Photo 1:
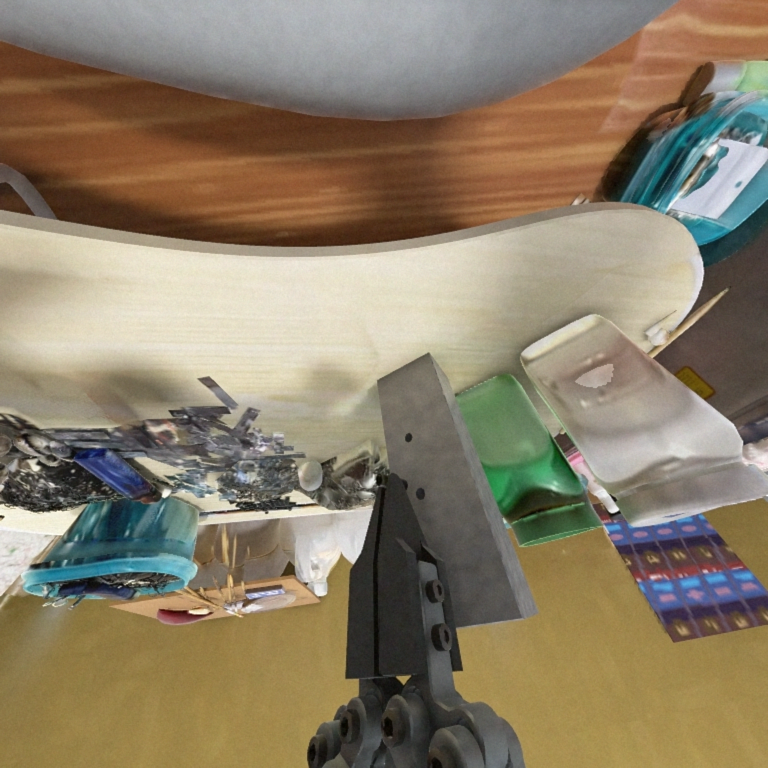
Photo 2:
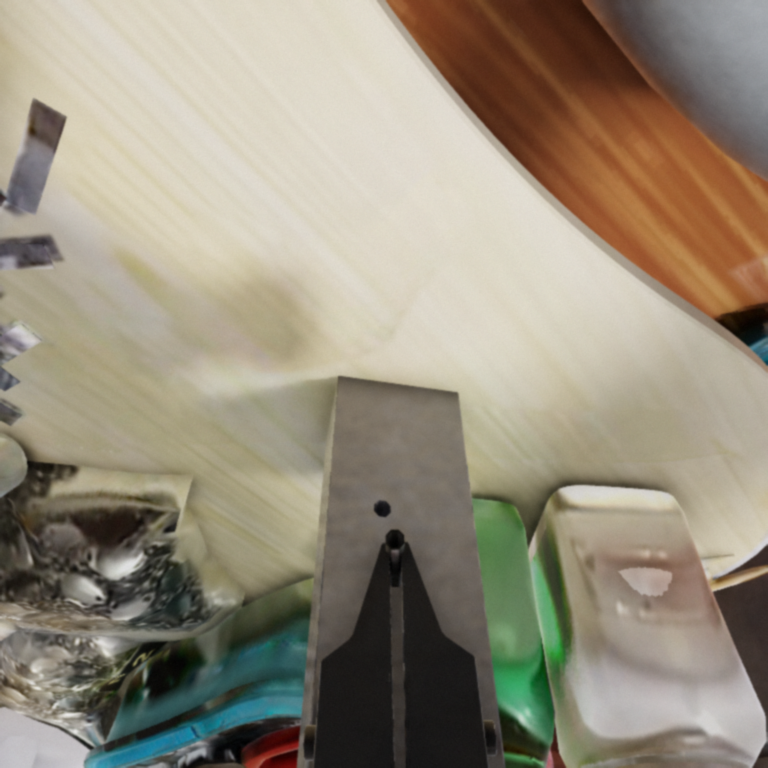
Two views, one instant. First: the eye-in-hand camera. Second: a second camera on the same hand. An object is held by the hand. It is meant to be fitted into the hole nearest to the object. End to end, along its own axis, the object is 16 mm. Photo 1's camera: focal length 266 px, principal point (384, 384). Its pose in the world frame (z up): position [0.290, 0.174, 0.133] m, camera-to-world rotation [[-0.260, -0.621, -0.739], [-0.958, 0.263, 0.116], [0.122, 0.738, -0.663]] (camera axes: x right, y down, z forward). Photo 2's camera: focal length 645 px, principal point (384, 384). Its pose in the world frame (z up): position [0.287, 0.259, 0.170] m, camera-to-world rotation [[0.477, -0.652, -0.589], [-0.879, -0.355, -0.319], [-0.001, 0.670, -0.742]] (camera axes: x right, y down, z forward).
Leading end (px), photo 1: (404, 485)
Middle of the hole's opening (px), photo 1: (420, 493)
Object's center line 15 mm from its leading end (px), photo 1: (381, 480)
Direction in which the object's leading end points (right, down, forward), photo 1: [0.69, 0.38, 0.62]
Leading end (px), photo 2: (395, 577)
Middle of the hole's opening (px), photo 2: (382, 611)
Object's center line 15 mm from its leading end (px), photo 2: (395, 543)
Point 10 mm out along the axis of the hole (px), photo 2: (389, 591)
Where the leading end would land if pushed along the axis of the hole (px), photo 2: (382, 612)
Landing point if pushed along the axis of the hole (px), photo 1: (420, 493)
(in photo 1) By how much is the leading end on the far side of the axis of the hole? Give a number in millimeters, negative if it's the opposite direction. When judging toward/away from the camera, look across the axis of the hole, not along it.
-0.1
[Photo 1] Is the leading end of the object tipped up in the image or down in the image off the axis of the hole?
Up
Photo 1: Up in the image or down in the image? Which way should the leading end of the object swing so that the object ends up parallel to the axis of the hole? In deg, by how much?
Down, 10 degrees
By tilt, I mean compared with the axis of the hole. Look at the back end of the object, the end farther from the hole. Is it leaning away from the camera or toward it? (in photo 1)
Away
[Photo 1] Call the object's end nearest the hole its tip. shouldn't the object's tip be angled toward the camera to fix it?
no
